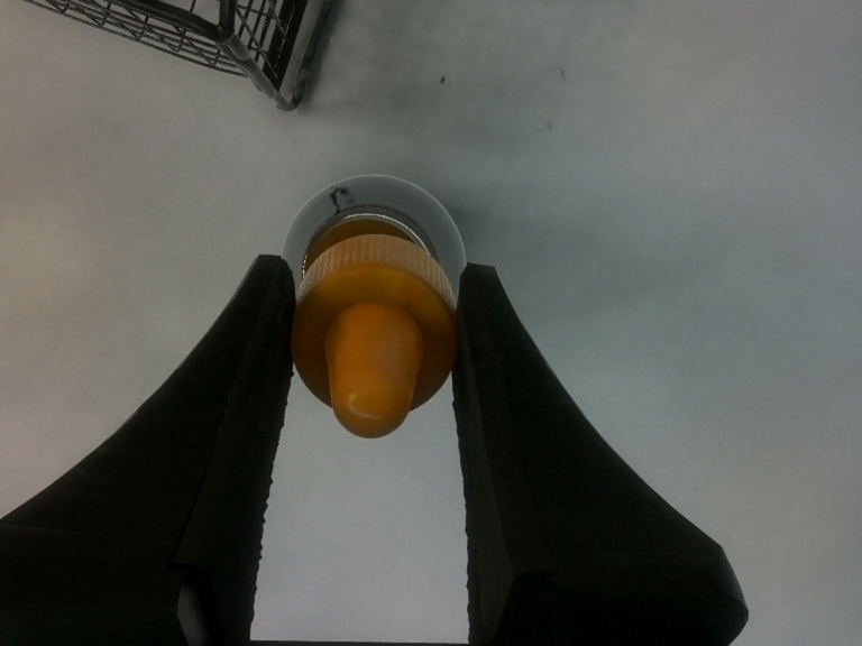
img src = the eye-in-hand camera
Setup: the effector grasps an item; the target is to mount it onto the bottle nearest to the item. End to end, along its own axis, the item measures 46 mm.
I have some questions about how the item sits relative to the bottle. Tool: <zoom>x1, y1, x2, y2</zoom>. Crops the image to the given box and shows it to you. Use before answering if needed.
<zoom>210, 170, 490, 450</zoom>
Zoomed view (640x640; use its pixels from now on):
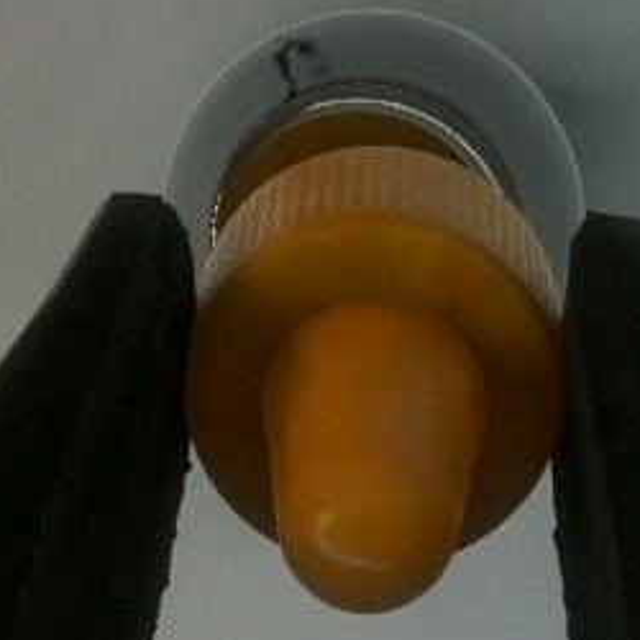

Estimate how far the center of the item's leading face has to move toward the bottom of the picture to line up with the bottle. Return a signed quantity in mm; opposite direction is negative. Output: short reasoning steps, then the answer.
Leading end at (379, 319), bottle at (358, 250)
Gap along the axis ≈ 6.0 mm
Pushed straight on, it lands at (380, 313)
Its miss has a component of 62.8 px toward the bottom of the picture
Scale that way ≈ 10.94 px/mm
Offset = 62.8 / 10.94 = 5.7 mm
So: -5.7

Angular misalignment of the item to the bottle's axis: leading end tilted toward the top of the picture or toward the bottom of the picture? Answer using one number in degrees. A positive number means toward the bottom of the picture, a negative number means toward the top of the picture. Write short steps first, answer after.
Leading end at (379, 319)
30 mm back along its center line: (372, 457)
If it were straight, that would be at (371, 358)
The difference has a component of 100.4 px toward the bottom of the picture
At about 14.04 px/mm, that's 100.4 / 14.04 = 7.2 mm
Its back end leans asin(7.2 / 30) = 14° that way, so its leading end points toward the top of the picture
So: -14

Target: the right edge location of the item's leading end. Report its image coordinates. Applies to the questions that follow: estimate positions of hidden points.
(557, 318)

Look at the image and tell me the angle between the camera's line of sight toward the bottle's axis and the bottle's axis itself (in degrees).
3°

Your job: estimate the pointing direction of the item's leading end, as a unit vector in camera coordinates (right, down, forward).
[-0.05, -0.34, 0.94]

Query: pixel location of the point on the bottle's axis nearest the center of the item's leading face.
(356, 254)
